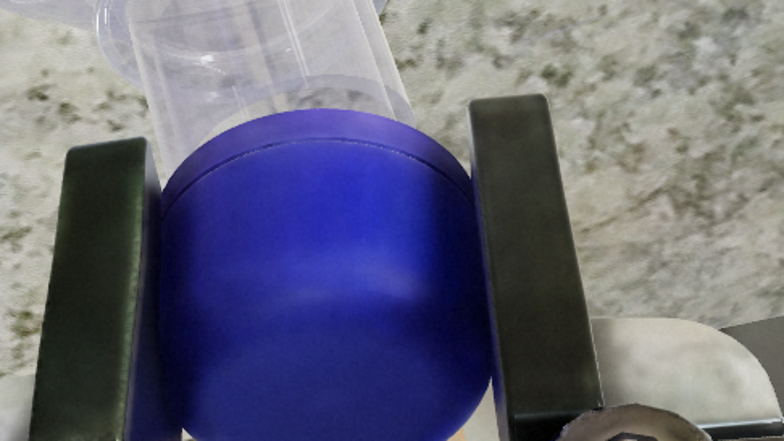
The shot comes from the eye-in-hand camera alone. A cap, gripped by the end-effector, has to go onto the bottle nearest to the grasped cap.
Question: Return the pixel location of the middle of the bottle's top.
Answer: (293, 159)
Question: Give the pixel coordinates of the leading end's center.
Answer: (317, 228)
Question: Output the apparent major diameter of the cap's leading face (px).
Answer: 326 px
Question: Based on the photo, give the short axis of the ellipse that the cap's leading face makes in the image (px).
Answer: 226 px
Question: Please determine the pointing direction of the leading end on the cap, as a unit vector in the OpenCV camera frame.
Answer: [-0.01, -0.72, 0.70]
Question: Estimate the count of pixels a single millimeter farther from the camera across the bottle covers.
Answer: 5.8
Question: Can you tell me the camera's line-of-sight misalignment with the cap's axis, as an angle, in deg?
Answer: 46°
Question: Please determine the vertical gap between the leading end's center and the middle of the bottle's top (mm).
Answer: 10.2 mm
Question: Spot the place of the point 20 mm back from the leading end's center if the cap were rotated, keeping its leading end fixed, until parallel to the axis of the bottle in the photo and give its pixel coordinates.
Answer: (375, 414)
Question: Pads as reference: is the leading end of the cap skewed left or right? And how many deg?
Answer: 0°
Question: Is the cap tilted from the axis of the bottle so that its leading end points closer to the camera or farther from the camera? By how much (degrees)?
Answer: Farther, 13°
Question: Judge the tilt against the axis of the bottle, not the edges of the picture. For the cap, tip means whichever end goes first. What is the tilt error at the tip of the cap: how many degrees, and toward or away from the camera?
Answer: 13° away from the camera
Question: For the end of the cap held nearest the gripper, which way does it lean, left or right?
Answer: left
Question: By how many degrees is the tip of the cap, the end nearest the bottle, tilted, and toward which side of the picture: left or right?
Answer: 10° to the right
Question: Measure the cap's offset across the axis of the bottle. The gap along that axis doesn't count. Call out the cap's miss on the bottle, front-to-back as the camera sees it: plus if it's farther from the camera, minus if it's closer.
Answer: -2.7 mm
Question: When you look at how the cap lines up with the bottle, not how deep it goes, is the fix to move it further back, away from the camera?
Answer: Yes
